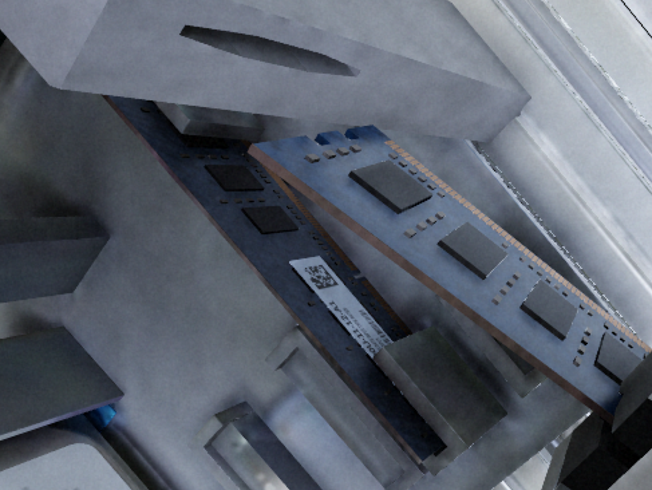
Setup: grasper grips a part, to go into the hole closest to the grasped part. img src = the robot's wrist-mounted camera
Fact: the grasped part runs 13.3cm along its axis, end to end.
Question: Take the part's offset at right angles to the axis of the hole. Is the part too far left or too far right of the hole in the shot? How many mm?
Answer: Left, 4 mm
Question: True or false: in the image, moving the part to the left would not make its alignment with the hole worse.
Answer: False
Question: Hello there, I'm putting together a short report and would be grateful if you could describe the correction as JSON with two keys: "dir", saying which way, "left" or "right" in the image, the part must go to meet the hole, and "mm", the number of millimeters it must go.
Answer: {"dir": "right", "mm": 4}
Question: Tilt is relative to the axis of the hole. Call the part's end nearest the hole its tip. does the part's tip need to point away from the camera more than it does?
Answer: yes
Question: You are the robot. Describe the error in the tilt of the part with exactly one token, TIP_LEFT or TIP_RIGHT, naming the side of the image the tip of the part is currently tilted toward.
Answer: TIP_LEFT
